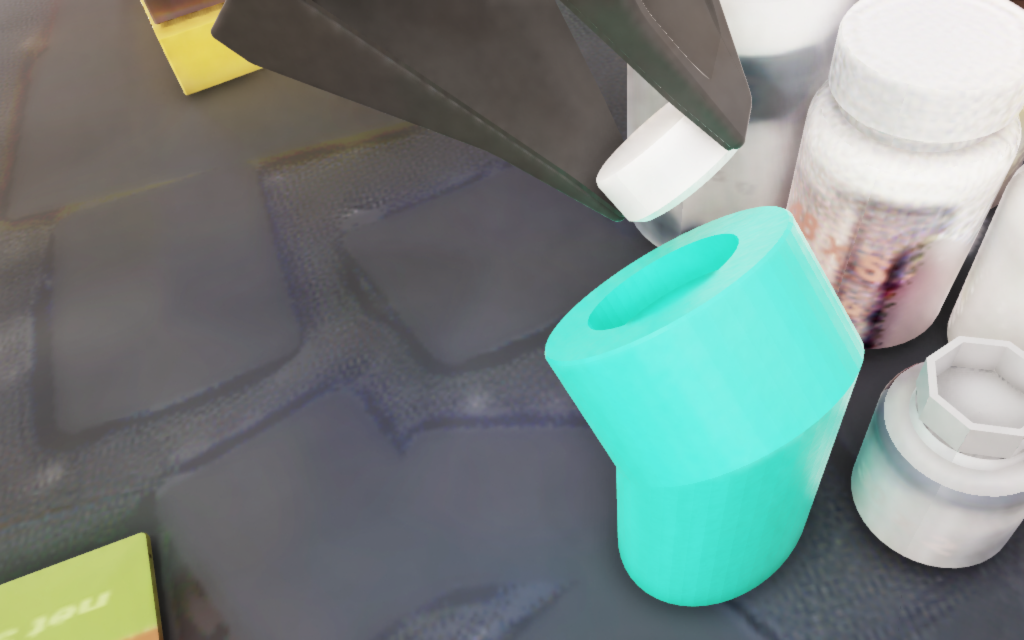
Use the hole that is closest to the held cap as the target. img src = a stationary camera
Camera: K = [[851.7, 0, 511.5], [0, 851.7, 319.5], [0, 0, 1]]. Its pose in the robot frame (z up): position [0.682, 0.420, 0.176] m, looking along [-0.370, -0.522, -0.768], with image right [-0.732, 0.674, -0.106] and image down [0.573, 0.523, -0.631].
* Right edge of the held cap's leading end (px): (752, 123)
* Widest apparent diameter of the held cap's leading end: 156 px
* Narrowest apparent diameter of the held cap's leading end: 31 px
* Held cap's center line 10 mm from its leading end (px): (655, 133)
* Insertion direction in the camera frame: [0.54, 0.82, 0.21]
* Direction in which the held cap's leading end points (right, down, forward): [0.68, 0.71, 0.19]
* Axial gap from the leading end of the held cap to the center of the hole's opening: 11.4 mm
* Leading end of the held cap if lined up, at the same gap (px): (627, 225)
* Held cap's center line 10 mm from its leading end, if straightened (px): (663, 127)
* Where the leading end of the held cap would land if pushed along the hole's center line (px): (722, 229)

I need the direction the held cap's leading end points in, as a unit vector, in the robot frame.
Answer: [-0.16, 0.73, -0.67]

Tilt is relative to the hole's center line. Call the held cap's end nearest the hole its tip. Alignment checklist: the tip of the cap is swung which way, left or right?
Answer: right

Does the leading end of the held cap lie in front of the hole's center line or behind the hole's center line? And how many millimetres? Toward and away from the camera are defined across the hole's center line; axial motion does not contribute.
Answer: Behind, 9.8 mm

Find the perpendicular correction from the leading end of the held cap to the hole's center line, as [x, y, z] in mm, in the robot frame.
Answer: [16.9, 0.1, 0.1]

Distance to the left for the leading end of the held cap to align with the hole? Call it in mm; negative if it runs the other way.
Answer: 13.7

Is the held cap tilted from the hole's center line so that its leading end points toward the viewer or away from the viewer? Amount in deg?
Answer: Away, 1°

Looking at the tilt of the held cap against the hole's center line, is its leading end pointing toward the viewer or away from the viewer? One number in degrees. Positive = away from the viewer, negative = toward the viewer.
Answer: 1

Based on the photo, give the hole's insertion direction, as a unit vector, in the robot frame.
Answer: [0.00, 0.68, -0.73]
